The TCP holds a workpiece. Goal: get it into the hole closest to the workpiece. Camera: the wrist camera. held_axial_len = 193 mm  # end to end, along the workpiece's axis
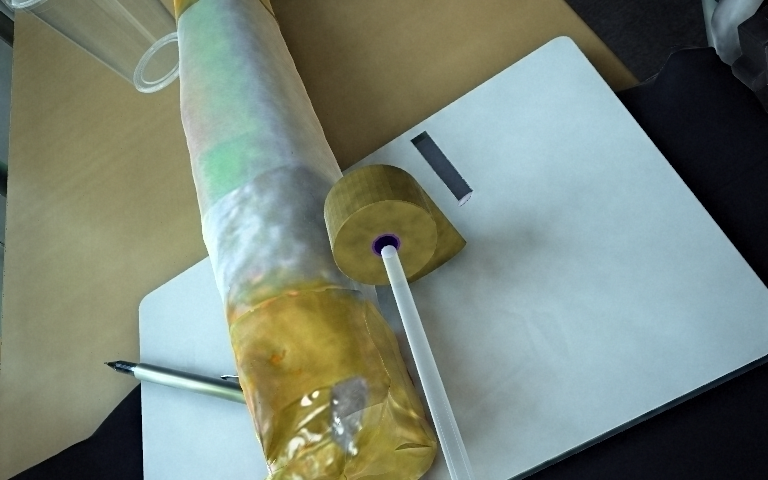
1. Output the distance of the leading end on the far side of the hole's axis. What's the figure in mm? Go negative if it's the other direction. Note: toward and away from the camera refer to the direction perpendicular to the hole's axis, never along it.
-3.6
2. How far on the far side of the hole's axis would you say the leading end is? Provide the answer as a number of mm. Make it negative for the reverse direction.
-3.6
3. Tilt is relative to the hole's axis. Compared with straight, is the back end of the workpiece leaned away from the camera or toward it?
Toward the camera
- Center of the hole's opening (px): (386, 245)
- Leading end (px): (388, 251)
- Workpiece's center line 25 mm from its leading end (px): (400, 288)
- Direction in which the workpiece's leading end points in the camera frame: [-0.17, -0.51, 0.84]
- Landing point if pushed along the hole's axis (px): (384, 238)
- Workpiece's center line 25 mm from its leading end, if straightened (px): (402, 295)
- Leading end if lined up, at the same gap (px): (390, 258)
